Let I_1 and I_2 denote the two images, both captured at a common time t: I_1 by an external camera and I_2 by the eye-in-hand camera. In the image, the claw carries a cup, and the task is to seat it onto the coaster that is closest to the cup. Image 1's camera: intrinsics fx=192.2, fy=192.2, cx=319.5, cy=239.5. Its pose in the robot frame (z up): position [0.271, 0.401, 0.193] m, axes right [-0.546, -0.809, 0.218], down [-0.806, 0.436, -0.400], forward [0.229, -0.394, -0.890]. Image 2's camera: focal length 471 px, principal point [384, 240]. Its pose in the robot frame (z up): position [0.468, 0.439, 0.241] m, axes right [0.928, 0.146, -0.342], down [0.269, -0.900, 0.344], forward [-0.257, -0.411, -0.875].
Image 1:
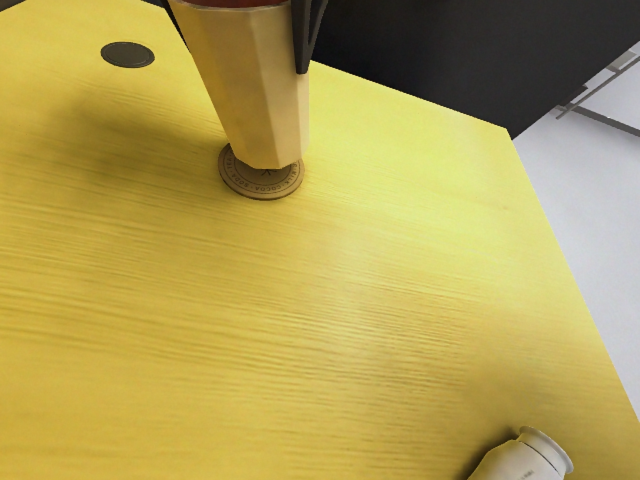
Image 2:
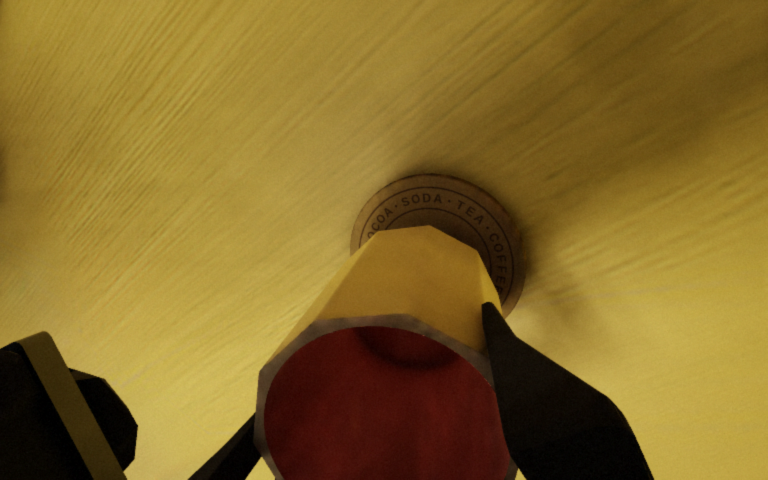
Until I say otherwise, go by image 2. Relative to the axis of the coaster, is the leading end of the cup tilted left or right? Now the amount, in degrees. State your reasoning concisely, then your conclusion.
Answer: Leading end at [415, 301]
50 mm back along its center line: [403, 350]
If it were straight, that would be at [381, 356]
The difference has a component of 22.1 px right
At about 2.37 px/mm, that's 22.1 / 2.37 = 9.3 mm
Its rear end leans asin(9.3 / 50) = 11° that way, so its leading end points left
Answer: 11° left
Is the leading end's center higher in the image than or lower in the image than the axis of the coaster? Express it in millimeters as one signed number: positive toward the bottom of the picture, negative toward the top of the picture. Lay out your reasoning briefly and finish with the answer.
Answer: Leading end at [415, 301], coaster at [431, 264]
Gap along the axis ≈ 23.6 mm
Pushed straight on, it lands at [427, 281]
Its miss has a component of 17.9 px toward the bottom of the picture
Scale that way ≈ 1.67 px/mm
Offset = 17.9 / 1.67 = 10.7 mm
Answer: 10.7
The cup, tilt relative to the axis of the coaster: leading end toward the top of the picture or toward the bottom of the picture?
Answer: down
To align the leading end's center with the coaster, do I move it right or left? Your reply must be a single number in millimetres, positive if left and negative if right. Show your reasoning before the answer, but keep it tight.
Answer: Leading end at [415, 301], coaster at [431, 264]
Gap along the axis ≈ 23.6 mm
Pushed straight on, it lands at [427, 281]
Its miss has a component of 3.6 px left
Scale that way ≈ 1.81 px/mm
Offset = 3.6 / 1.81 = 2.0 mm
Answer: -2.0
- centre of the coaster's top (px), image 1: [263, 163]
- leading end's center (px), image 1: [271, 144]
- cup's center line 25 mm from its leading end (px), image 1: [266, 120]
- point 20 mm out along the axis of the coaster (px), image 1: [262, 149]
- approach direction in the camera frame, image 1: [-0.22, 0.40, 0.89]
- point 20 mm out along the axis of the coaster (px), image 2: [421, 279]
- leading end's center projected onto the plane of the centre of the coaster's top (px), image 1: [272, 161]
